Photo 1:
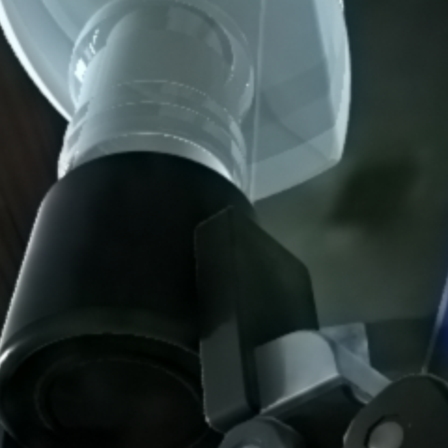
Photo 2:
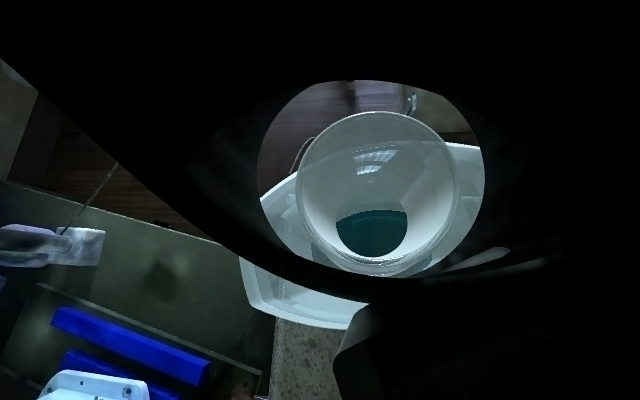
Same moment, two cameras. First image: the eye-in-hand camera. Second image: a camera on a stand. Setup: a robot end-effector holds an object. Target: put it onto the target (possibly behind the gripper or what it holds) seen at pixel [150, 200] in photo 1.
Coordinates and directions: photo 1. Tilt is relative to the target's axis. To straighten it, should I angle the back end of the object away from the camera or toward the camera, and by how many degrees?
Away from the camera, 3.8 degrees
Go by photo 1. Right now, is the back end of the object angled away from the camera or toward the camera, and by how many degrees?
Toward the camera, 3.8 degrees
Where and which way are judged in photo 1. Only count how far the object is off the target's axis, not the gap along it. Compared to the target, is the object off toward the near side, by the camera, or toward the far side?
Toward the far side, 1.6 mm.
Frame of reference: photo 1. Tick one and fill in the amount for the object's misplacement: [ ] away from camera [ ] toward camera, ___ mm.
Away from camera, 1.6 mm
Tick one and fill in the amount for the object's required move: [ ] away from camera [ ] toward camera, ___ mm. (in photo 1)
Toward camera, 1.6 mm
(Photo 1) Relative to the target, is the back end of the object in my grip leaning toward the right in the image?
No
